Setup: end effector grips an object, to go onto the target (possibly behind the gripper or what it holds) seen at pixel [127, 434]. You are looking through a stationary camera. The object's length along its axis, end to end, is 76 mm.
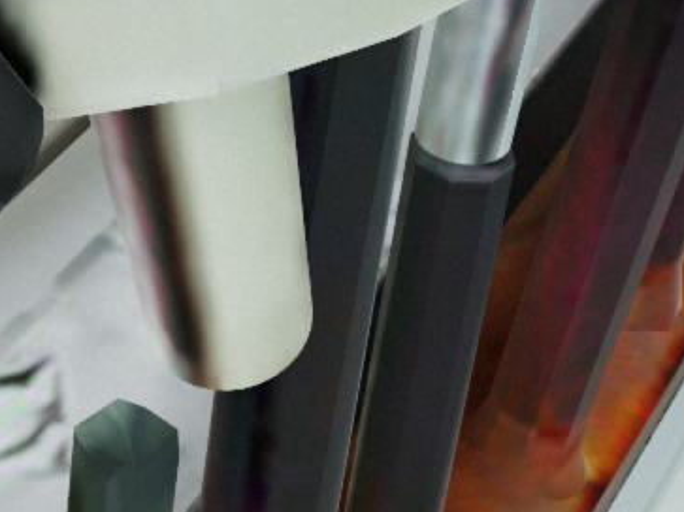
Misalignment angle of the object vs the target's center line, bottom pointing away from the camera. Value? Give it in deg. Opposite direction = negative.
+19
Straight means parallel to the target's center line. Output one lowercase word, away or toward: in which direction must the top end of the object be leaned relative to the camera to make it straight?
away
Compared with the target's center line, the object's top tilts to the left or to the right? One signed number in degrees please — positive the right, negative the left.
-10
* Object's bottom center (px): (228, 316)
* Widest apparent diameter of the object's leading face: 168 px
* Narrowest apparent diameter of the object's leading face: 143 px
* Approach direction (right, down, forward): [-0.06, 0.64, 0.77]
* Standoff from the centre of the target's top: 13 mm
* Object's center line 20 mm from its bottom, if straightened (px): (263, 85)
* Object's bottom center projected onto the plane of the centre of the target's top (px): (210, 439)
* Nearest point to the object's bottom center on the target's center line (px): (140, 311)
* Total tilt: 22°
